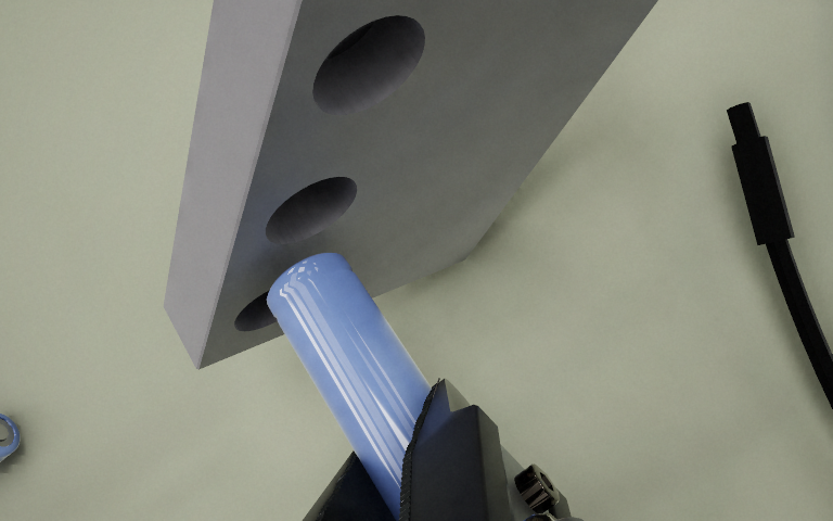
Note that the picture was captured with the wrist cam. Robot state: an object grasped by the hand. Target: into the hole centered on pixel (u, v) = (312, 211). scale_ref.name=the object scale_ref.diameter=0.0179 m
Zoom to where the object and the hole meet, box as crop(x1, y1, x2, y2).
crop(70, 20, 540, 490)
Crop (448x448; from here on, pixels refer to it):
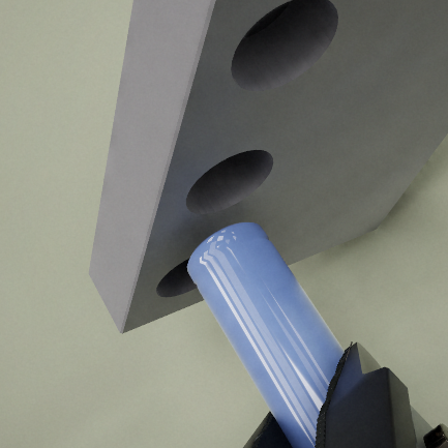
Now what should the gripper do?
Swing the object's tail end 3.9 degrees further from the camera, pivoting on its leading end. Shift the object 8.1 mm to the right and 12.5 mm nearer to the camera. Then push it straight in.
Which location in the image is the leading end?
(223, 247)
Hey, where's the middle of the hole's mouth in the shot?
(230, 183)
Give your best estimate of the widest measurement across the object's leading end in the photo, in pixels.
86 px
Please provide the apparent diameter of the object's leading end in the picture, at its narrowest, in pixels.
37 px
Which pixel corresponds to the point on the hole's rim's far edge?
(240, 201)
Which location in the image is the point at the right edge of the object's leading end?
(259, 224)
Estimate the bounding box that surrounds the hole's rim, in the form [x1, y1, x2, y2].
[186, 150, 273, 214]
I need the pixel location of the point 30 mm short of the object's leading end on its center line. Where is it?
(298, 365)
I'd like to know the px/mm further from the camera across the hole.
2.2
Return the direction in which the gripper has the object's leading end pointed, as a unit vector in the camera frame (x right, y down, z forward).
[-0.54, -0.76, 0.37]
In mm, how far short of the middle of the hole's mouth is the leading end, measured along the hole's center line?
5.8 mm
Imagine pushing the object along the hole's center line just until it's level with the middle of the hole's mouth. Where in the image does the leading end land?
(210, 225)
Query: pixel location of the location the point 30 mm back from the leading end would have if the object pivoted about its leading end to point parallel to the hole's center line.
(298, 368)
